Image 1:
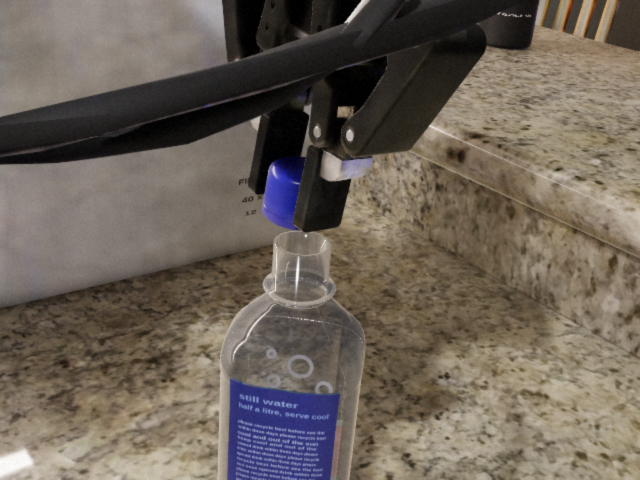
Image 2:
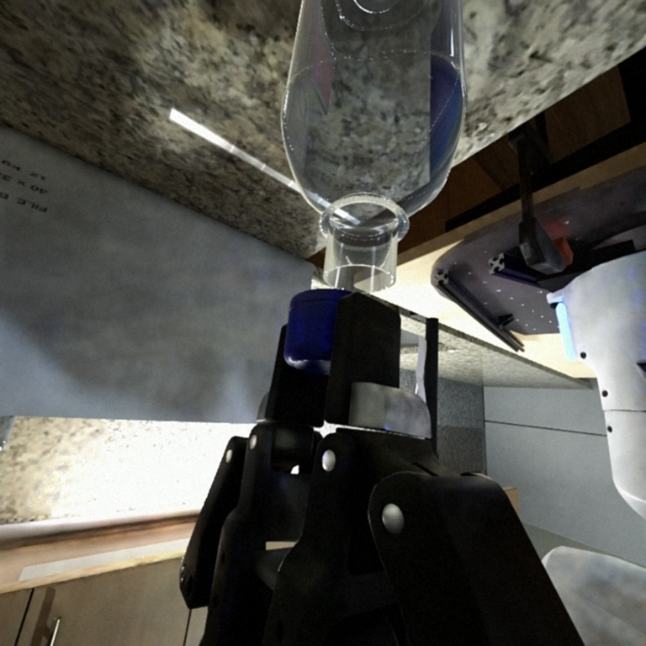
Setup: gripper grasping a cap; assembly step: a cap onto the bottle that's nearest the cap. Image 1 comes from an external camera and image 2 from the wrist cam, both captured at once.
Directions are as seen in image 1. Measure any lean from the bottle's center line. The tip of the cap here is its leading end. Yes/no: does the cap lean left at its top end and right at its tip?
no
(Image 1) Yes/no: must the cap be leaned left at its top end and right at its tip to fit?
yes
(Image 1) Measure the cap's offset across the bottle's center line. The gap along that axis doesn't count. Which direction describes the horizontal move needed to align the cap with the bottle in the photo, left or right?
Right
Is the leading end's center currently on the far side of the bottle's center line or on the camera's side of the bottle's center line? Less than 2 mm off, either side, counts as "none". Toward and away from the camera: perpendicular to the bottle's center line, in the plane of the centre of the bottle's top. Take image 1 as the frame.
far side
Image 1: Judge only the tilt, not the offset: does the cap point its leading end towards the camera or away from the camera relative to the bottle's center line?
away
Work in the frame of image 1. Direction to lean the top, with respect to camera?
Away from the camera.
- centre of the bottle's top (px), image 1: (302, 243)
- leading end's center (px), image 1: (296, 214)
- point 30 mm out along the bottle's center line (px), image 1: (307, 178)
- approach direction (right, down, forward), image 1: [-0.08, 0.90, 0.44]
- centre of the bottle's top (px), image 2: (358, 279)
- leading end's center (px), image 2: (332, 307)
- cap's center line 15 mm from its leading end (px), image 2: (328, 347)
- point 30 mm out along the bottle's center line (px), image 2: (352, 365)
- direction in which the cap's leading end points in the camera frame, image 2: [0.09, -0.93, 0.36]
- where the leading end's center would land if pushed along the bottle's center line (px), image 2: (334, 284)
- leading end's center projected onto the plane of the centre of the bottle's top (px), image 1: (295, 233)
